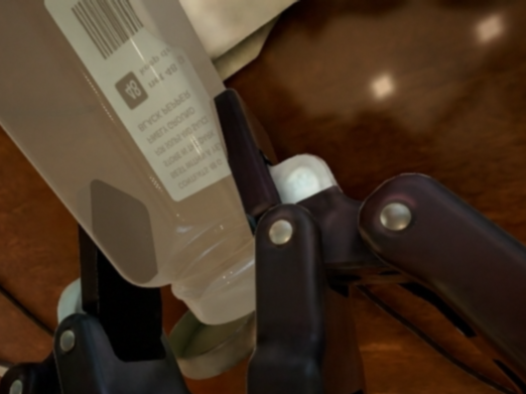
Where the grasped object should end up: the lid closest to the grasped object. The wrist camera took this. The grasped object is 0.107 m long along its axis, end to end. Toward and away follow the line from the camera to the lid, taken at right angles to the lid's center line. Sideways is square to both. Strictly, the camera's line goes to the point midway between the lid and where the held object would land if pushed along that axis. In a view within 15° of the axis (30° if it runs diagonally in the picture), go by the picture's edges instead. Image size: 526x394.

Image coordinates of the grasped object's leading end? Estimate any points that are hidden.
x=244, y=283
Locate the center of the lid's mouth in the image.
x=215, y=314
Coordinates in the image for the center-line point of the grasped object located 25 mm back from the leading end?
x=203, y=219
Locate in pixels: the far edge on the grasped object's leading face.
x=230, y=268
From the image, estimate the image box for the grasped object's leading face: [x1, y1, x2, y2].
[196, 250, 295, 324]
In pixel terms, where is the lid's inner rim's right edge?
x=259, y=283
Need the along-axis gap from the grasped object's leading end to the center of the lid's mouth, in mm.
12.2 mm
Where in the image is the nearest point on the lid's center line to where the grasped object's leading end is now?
x=197, y=290
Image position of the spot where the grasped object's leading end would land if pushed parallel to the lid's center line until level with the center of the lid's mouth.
x=263, y=312
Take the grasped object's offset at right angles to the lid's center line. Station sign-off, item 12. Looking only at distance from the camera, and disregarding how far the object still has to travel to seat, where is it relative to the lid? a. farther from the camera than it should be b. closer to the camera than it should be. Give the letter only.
b
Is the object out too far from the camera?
No
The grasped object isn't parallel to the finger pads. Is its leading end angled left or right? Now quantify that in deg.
left, 2 degrees
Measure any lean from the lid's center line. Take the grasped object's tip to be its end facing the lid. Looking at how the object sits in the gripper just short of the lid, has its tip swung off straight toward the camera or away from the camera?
Its tip has swung 3° away from the camera.
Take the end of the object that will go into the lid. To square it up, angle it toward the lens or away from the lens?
Toward the lens
